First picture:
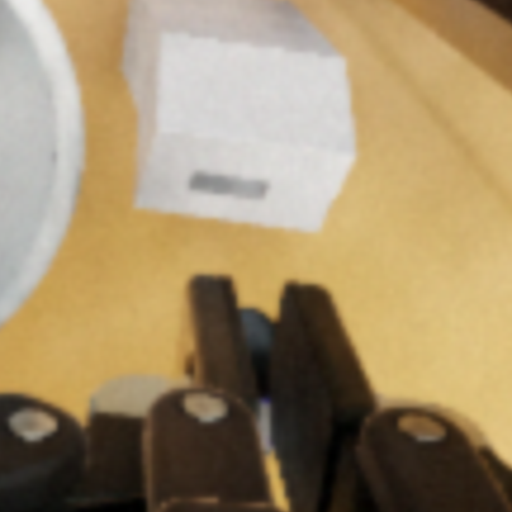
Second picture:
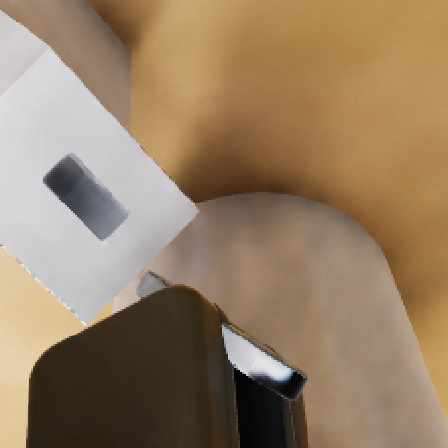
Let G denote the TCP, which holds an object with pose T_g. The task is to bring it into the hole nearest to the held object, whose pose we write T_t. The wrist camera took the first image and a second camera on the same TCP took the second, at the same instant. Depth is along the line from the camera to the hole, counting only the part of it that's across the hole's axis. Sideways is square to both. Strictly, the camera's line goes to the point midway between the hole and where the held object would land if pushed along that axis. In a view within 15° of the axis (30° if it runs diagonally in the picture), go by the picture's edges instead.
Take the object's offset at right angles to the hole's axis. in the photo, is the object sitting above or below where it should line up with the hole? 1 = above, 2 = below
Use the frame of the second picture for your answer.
2
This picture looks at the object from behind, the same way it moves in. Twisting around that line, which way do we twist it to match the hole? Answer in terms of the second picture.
Clockwise.
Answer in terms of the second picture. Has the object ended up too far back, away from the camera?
No
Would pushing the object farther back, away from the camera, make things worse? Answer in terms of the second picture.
No
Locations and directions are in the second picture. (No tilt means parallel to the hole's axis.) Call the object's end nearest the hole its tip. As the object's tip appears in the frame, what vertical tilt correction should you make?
Tip tilted up
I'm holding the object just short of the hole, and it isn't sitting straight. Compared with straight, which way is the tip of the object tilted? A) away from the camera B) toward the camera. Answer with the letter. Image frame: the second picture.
B
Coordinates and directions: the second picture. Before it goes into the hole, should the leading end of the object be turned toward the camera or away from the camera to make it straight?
away
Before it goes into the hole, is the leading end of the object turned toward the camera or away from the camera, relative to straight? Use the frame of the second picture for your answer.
toward
